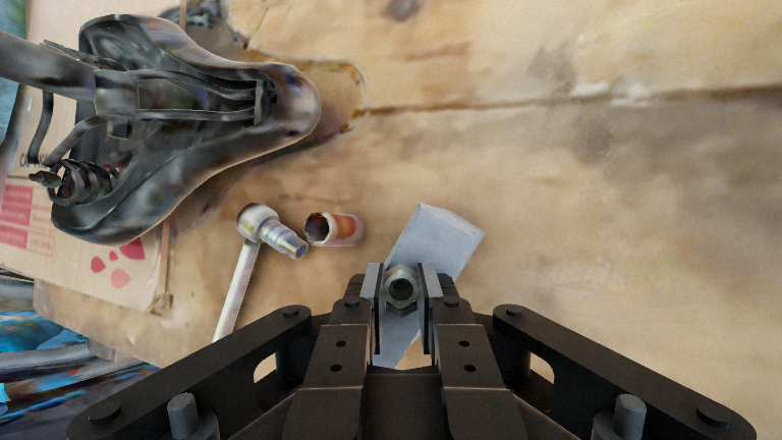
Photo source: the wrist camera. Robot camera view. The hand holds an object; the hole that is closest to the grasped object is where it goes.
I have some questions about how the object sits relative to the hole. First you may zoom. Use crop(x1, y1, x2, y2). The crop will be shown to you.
crop(330, 210, 450, 330)
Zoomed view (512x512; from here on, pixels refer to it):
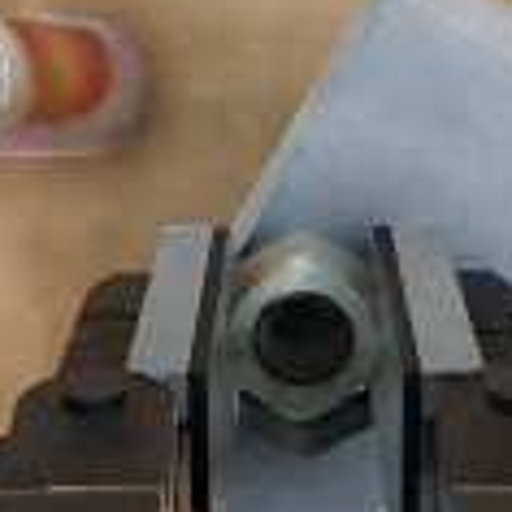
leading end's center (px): (301, 305)
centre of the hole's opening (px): (307, 384)
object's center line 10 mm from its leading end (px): (302, 338)
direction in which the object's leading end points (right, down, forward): [0.02, -0.16, 0.99]
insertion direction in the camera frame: [0.02, -0.22, 0.98]
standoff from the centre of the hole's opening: 3.9 mm
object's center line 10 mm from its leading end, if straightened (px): (302, 344)
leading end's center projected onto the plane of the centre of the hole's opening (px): (301, 290)
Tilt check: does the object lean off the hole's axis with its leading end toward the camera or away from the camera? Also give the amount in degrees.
away, 3.3°
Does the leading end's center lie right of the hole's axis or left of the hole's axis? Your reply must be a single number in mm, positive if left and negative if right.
0.4
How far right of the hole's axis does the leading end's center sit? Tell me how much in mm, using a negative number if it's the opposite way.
-0.4
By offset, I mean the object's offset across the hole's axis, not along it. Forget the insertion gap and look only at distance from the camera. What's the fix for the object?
Move it away from the camera.
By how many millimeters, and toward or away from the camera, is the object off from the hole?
10.8 mm toward the camera.
